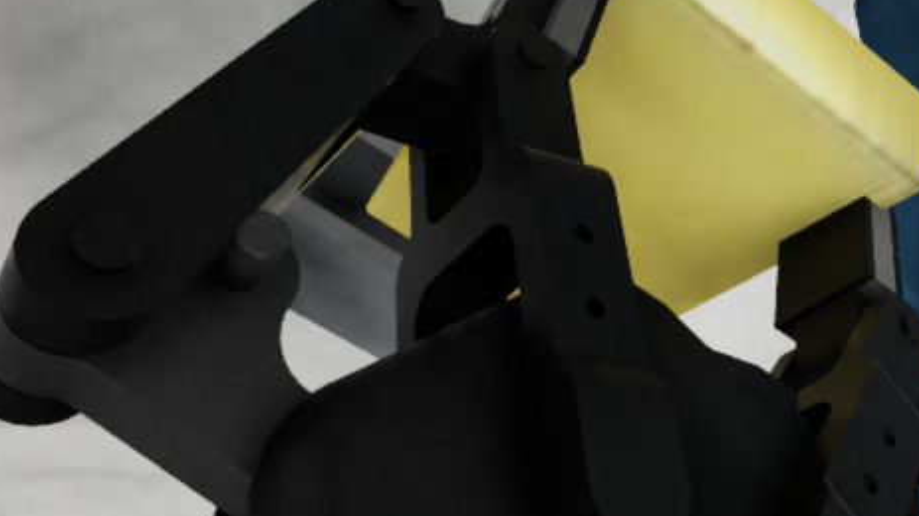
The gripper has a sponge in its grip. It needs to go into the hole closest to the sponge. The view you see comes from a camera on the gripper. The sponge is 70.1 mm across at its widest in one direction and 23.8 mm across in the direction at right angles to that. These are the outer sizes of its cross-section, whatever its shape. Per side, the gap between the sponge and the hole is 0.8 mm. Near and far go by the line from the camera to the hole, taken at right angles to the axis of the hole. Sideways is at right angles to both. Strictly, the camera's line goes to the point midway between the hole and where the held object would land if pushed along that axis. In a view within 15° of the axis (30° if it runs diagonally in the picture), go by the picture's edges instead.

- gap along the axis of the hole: 0.0339 m

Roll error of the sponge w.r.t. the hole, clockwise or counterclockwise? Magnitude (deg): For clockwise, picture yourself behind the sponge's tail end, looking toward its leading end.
1° clockwise
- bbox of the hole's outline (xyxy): [279, 115, 529, 315]
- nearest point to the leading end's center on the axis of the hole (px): (470, 167)
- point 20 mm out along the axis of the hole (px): (446, 188)

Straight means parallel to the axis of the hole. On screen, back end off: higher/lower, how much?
Higher, 2°
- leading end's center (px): (503, 251)

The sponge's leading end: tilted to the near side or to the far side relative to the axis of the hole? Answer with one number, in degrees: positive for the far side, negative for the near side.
-1

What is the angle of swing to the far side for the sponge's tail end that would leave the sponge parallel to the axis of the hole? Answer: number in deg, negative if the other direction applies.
-1
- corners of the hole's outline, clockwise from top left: (325, 115), (529, 245), (502, 315), (279, 181)

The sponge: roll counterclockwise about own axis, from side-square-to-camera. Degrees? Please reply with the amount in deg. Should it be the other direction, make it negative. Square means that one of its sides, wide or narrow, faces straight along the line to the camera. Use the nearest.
+24
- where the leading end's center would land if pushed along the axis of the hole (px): (443, 292)
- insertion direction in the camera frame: [-0.59, 0.44, 0.68]
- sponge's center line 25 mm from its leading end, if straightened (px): (556, 213)
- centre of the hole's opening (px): (414, 216)
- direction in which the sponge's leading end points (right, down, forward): [-0.58, 0.47, 0.66]
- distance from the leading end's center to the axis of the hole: 0.0235 m
